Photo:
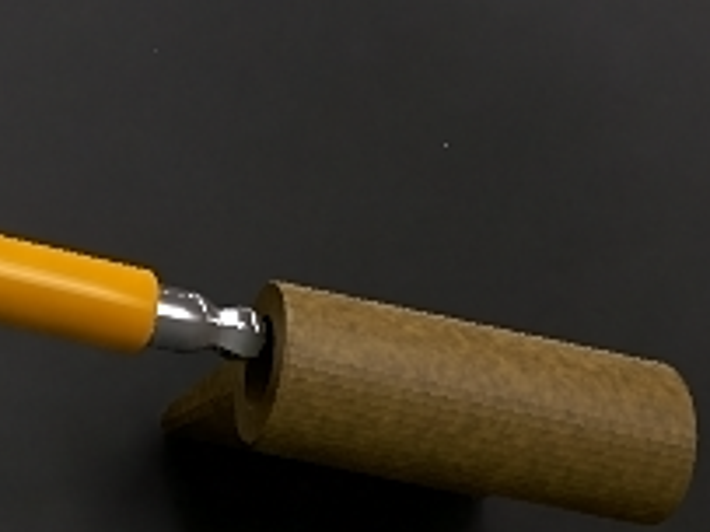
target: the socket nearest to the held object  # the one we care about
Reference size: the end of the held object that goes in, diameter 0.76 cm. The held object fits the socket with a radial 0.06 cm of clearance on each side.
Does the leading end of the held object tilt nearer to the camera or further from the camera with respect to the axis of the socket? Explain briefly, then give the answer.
Leading end at [258, 338]
10 mm back along its center line: [157, 315]
If it were straight, that would be at [154, 317]
The difference has a component of 2.2 px nearer to the camera
At about 2.28 px/mm, that's 2.2 / 2.28 = 1.0 mm
Its tail end leans asin(1.0 / 10) = 6° that way, so its leading end points further from the camera
Answer: Further
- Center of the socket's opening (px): [259, 361]
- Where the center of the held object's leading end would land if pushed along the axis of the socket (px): [269, 341]
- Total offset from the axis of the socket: 3.0 mm
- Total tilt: 6 degrees
